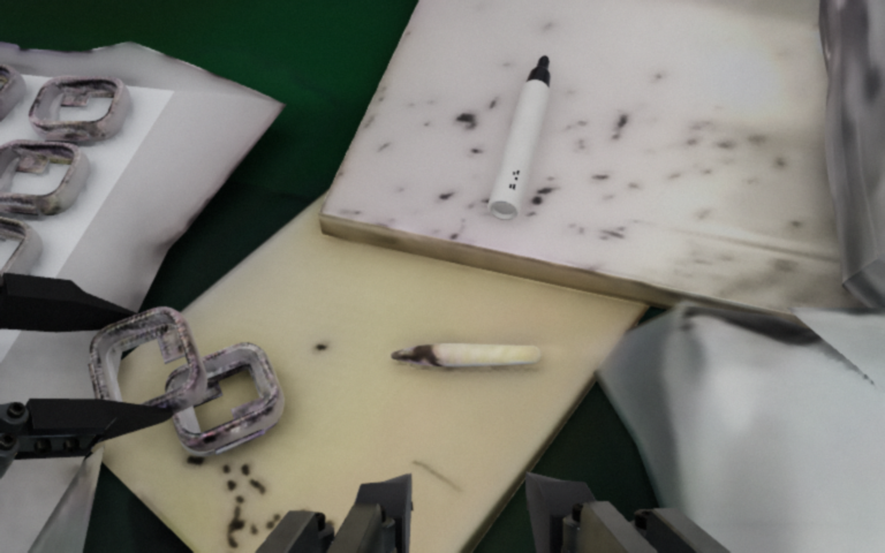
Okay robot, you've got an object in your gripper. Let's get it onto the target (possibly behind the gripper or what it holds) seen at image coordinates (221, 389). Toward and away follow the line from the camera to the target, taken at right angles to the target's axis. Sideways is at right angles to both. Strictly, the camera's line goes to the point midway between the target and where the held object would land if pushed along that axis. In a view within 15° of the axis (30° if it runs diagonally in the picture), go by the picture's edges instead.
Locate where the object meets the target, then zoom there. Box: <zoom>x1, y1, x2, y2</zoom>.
<zoom>0, 140, 410, 550</zoom>
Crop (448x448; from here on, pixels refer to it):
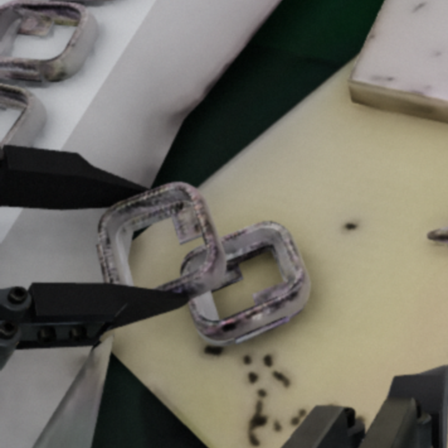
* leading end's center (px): [166, 252]
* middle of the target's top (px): [241, 272]
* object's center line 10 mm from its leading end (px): [157, 240]
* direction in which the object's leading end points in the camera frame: [0.02, 0.56, 0.83]
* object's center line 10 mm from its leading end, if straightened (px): [158, 240]
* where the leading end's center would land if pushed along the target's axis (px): [179, 270]
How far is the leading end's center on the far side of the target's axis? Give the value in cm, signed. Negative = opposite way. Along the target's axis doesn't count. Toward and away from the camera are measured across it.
1.7
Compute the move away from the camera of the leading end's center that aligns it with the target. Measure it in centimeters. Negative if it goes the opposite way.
-1.7
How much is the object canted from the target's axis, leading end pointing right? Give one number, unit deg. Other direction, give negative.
1
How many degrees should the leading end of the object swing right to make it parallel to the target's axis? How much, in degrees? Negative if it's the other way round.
-1
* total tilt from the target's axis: 1 deg
